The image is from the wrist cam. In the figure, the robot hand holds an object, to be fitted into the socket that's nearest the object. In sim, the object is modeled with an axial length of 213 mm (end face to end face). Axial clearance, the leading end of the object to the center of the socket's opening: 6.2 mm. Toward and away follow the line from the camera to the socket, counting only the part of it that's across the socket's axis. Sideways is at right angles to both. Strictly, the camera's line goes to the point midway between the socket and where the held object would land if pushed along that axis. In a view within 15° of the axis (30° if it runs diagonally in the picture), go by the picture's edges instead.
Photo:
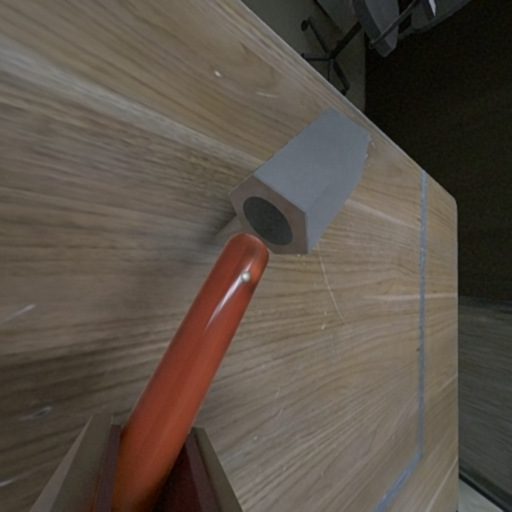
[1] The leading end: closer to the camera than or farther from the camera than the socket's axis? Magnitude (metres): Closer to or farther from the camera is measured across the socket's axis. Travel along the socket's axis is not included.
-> farther, 0.0024 m
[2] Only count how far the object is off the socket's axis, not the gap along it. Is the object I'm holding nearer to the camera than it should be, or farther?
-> It's farther than it should be.
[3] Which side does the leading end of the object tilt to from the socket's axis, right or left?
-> left
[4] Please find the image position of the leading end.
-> (254, 239)
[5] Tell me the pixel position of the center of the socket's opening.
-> (266, 223)
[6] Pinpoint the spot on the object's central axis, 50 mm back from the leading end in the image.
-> (163, 417)
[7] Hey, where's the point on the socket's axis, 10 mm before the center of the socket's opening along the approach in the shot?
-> (247, 243)
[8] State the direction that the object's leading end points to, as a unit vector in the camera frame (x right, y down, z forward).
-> [0.40, -0.83, 0.38]
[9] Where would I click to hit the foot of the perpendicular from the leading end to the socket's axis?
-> (255, 235)
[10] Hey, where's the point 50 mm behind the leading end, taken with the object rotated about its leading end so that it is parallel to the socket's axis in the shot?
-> (119, 387)
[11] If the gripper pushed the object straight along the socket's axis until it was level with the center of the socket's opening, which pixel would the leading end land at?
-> (265, 227)
